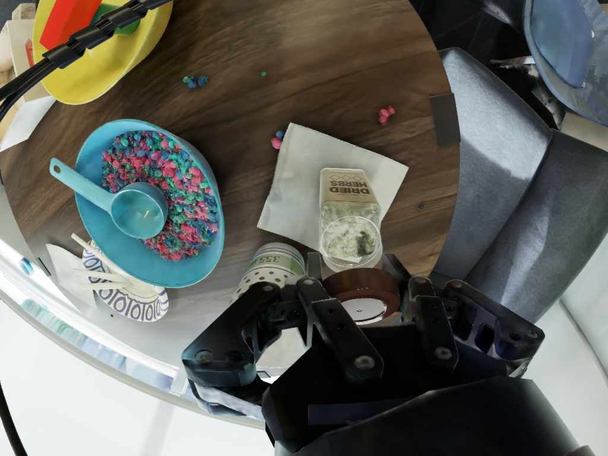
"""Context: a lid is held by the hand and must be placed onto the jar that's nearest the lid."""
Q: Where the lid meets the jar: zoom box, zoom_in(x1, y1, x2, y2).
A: zoom_in(270, 210, 440, 380)
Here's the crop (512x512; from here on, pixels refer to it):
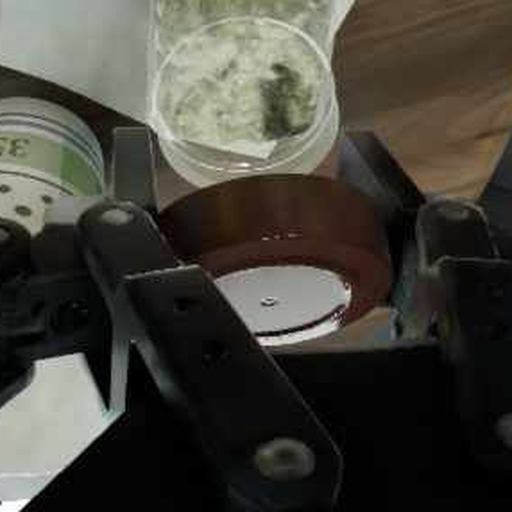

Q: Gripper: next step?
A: Tilt the lid's rear end 15 deg towards the camera, pivoting on its leading end. Move the lid 0.0069 m towards the camera. Then slide it straight on.

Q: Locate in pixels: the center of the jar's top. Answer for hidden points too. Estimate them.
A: (249, 126)

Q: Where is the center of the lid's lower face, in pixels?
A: (263, 241)

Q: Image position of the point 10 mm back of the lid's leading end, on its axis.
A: (268, 289)

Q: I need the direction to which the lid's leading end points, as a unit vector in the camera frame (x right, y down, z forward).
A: [0.02, -0.72, 0.69]

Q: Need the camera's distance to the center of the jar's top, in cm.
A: 16.4 cm

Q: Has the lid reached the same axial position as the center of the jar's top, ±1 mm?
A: no

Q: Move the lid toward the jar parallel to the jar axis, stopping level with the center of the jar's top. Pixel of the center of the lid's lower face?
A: (251, 153)

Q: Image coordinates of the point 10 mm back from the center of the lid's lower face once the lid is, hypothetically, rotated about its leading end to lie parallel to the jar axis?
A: (269, 280)
